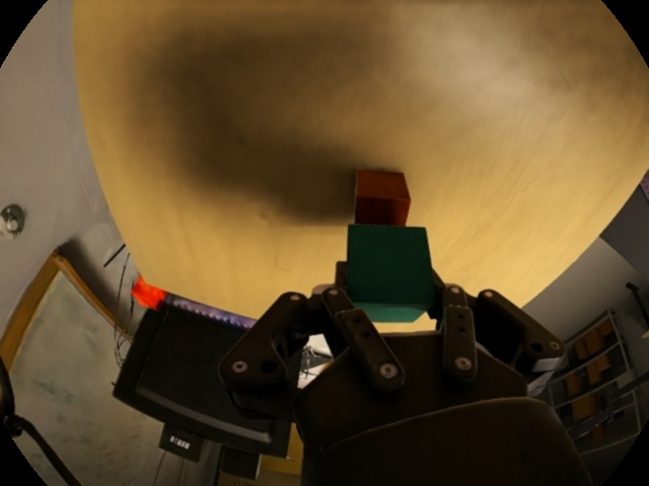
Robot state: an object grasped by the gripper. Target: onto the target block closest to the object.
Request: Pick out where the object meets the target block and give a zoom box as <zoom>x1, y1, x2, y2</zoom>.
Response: <zoom>300, 190, 470, 360</zoom>
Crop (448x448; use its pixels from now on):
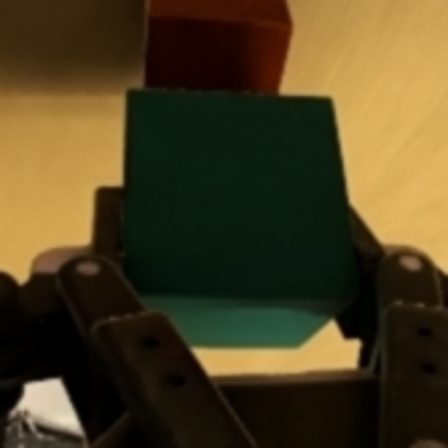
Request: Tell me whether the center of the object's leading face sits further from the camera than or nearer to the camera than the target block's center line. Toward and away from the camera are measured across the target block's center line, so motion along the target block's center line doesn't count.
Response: Further
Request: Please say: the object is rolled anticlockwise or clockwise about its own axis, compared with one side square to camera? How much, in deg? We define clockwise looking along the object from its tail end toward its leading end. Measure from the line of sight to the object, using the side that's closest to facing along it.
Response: 10 deg clockwise
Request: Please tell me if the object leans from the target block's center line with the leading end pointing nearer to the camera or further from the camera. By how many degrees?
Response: 14 deg nearer
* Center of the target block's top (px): x=214, y=76
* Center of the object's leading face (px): x=218, y=142
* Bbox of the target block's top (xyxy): [139, 13, 297, 130]
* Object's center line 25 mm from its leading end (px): x=221, y=229
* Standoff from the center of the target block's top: 18.8 mm
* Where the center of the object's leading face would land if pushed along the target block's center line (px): x=215, y=95
